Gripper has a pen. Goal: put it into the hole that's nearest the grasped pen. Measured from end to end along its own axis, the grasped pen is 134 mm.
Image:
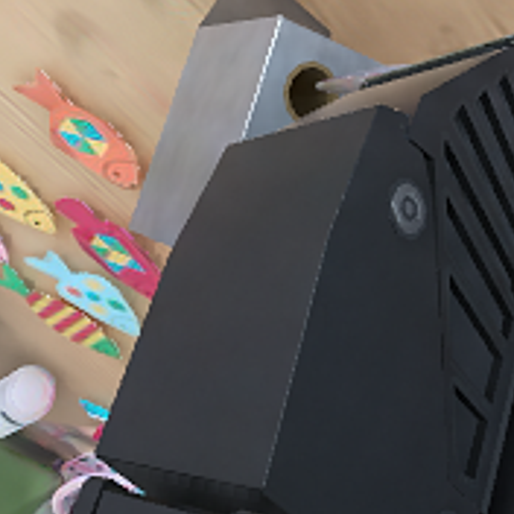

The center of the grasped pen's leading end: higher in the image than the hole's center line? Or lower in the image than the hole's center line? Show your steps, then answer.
Leading end at (320, 85), hole at (311, 94)
Gap along the axis ≈ 0.8 mm
Pushed straight in, it lands at (318, 85)
Its miss has a component of 8.3 px toward the top of the picture
Scale that way ≈ 4.6 px/mm
Offset = 8.3 / 4.6 = 1.8 mm
=> Higher
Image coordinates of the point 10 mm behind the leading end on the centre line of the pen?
(347, 85)
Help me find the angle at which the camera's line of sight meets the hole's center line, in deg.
33 deg
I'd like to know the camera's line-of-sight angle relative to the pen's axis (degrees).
34 deg
